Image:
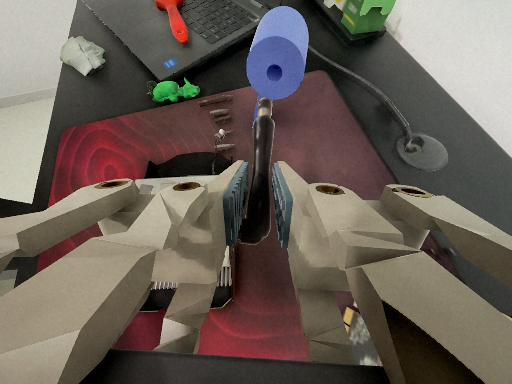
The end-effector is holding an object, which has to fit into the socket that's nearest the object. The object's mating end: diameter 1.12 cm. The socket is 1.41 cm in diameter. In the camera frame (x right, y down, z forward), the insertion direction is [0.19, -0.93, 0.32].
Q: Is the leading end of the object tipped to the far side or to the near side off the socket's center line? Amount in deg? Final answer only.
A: far side, 2 deg
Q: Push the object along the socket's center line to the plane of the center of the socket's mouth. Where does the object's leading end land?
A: (272, 71)
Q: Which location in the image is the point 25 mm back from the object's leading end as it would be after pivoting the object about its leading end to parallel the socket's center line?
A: (259, 126)
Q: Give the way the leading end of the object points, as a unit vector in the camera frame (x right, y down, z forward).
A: [0.08, -0.93, 0.35]
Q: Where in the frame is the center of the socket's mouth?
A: (274, 73)
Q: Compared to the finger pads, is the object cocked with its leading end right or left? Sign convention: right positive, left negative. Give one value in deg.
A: 2
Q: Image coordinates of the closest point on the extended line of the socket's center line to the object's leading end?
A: (267, 103)
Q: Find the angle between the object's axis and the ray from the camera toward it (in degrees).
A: 39 deg
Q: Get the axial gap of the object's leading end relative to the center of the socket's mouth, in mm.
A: 36.7 mm
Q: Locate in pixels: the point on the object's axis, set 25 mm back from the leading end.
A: (263, 126)
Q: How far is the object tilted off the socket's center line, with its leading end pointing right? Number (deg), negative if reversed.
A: -6
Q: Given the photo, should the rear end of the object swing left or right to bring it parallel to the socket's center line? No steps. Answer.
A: left
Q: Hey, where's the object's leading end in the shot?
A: (265, 102)
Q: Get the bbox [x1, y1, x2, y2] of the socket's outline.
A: [266, 64, 282, 81]
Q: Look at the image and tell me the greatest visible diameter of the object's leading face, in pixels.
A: 13 px
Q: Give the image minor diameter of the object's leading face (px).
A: 12 px
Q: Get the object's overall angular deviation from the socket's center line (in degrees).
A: 7 deg
